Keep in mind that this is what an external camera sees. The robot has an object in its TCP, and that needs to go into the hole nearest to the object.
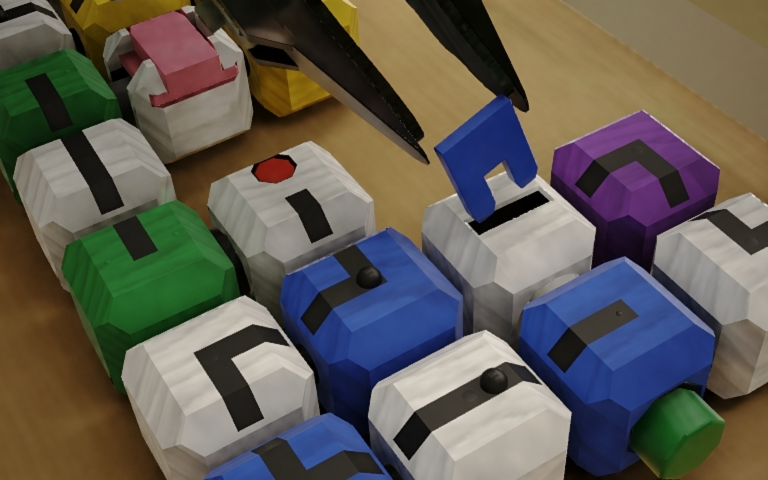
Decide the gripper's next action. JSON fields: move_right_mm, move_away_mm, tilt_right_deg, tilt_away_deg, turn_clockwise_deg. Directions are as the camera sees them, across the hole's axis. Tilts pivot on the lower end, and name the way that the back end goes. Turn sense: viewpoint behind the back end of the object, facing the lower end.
{"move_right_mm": 0.5, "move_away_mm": 0.4, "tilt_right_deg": 18, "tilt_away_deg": 9, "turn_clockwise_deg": 2}

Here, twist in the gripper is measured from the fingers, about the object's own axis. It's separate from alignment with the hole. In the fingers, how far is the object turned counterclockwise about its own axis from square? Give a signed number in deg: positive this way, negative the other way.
0.9

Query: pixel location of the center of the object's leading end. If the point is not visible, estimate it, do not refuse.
x=506, y=199

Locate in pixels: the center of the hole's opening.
x=509, y=210

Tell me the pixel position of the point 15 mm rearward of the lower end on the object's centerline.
x=483, y=149

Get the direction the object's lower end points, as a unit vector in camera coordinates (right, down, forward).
[0.36, 0.58, 0.73]

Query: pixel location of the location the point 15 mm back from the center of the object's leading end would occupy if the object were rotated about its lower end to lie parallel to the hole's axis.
x=509, y=139

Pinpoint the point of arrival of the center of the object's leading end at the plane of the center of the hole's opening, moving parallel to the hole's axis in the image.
x=506, y=211
